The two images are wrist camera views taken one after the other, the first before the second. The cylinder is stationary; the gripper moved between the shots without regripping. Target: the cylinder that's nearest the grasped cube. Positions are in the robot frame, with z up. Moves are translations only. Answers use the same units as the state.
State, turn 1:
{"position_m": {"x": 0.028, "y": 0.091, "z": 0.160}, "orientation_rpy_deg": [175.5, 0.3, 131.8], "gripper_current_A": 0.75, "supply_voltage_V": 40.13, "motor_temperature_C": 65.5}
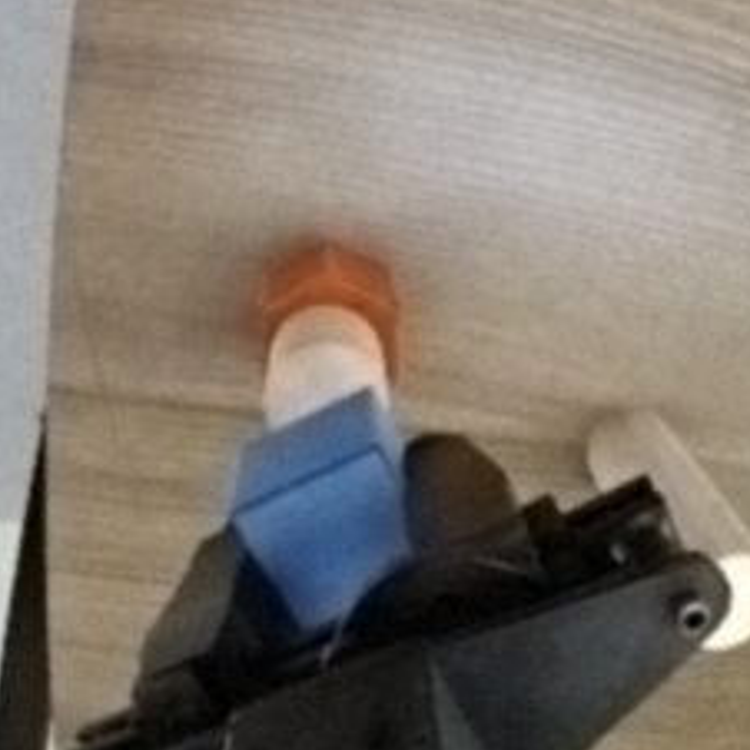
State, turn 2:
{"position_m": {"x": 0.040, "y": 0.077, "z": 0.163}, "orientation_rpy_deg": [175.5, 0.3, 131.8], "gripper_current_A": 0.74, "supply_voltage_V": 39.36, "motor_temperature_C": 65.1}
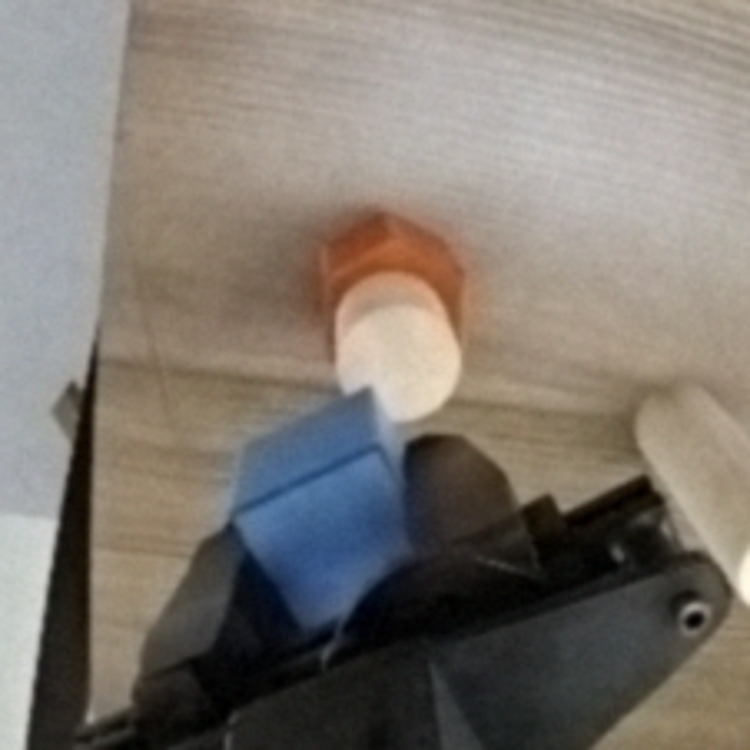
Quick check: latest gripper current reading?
0.74 A
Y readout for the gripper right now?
0.077 m
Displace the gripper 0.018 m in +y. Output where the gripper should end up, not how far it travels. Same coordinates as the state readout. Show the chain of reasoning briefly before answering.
Now at {"x": 0.040, "y": 0.077, "z": 0.163}
Move by {"x": 0.000, "y": 0.018, "z": 0.000}
x: 0.040 + 0.000 = 0.040
y: 0.077 + 0.018 = 0.095
z: 0.163 + 0.000 = 0.163
So: {"x": 0.040, "y": 0.095, "z": 0.163}
